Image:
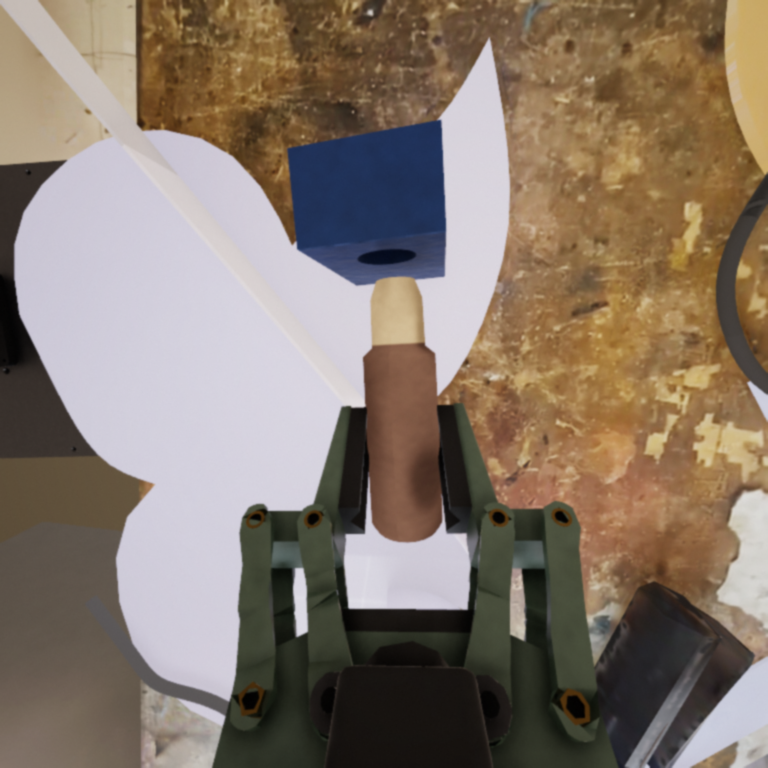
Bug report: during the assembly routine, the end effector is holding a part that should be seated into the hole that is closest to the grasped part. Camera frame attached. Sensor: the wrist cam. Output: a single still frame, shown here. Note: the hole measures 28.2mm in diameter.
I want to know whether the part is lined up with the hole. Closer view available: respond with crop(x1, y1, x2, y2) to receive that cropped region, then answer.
crop(260, 240, 550, 530)
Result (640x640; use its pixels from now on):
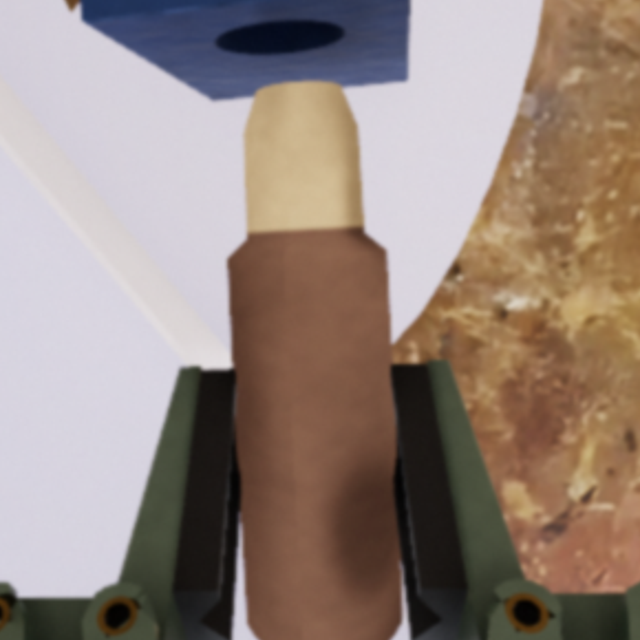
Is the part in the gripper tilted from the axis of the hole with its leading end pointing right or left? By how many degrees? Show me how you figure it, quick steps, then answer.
Leading end at (298, 85)
50 mm back along its center line: (310, 324)
If it were straight, that would be at (313, 323)
The difference has a component of 3.2 px left
At about 4.65 px/mm, that's 3.2 / 4.65 = 0.7 mm
Its rear end leans asin(0.7 / 50) = 1° that way, so its leading end points right
So: right, 1 degree
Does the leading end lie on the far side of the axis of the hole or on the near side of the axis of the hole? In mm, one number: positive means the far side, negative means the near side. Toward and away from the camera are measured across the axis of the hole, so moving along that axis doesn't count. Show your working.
Leading end at (298, 85), hole at (279, 38)
Gap along the axis ≈ 11.7 mm
Pushed straight in, it lands at (294, 27)
Its miss has a component of 10.4 px to the near side
Scale that way ≈ 1.21 px/mm
Offset = 10.4 / 1.21 = 8.6 mm
So: -8.6
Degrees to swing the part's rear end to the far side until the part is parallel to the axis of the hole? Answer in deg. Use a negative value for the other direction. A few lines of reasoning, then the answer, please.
If it were straight, the part would be seen about 80° from end-on
It's seen about 79° from end-on
Its rear end leans 80 - 79 = 1° to the near side, so its leading end points to the far side
So: +1
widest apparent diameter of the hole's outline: 131 px
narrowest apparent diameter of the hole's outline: 33 px
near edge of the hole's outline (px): (278, 21)
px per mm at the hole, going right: 4.6
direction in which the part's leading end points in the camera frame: [-0.06, -0.99, -0.10]
